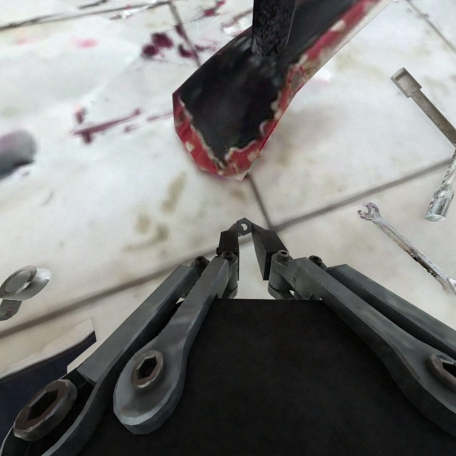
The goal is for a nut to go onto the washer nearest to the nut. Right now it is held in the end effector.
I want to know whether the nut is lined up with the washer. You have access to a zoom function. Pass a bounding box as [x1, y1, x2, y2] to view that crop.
[200, 180, 300, 280]
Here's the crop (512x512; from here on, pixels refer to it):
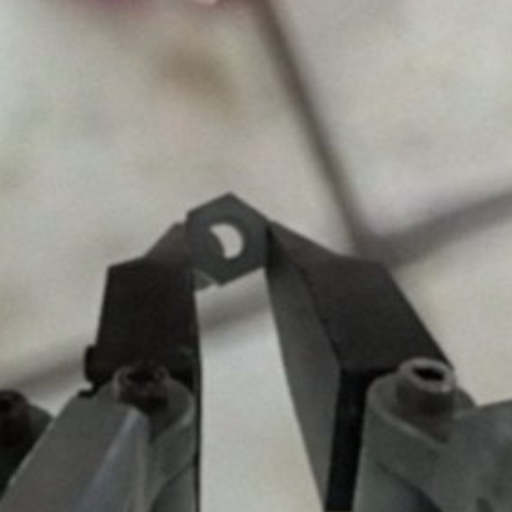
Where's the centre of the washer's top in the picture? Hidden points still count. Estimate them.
[191, 256]
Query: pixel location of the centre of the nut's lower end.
[222, 243]
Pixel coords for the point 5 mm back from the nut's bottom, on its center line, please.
[225, 240]
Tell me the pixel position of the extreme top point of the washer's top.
[190, 222]
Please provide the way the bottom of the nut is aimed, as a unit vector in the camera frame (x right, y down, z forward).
[0.03, 0.12, 0.99]
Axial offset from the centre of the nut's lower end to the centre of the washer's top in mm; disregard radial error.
Unclear from nearly end-on: about 17 to 34 mm. A look from the side would settle it.
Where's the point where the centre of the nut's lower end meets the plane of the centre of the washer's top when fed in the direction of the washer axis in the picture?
[206, 265]
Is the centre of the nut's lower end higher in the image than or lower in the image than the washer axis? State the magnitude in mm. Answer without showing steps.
lower, 2.1 mm
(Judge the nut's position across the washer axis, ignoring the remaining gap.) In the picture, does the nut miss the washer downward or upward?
It misses downward in the picture.
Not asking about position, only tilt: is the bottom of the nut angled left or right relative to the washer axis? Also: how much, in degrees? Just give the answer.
right, 4 deg
